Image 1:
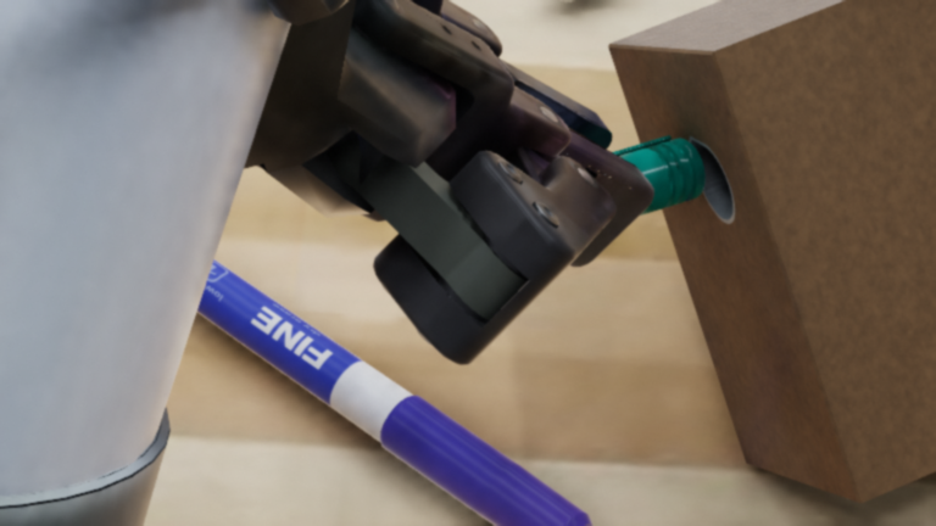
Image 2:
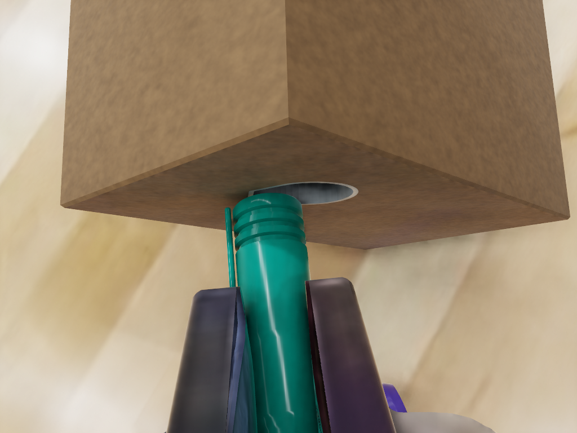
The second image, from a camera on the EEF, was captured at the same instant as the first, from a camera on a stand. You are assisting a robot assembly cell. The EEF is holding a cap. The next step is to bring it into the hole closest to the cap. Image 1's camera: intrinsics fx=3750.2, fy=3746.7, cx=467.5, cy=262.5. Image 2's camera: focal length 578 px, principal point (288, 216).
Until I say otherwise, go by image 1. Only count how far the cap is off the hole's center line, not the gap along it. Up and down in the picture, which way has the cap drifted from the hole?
Up
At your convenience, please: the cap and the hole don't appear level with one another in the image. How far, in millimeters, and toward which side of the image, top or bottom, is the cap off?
Toward the top, 4.2 mm
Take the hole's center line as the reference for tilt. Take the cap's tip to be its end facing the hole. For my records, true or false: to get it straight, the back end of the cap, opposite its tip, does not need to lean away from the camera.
False
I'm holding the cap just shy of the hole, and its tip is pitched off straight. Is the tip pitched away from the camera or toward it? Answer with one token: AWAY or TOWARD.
AWAY
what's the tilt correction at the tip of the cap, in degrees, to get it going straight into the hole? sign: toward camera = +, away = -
+13°
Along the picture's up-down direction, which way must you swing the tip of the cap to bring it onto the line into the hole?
Upward
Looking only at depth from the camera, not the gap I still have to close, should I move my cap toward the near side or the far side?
Toward the near side.
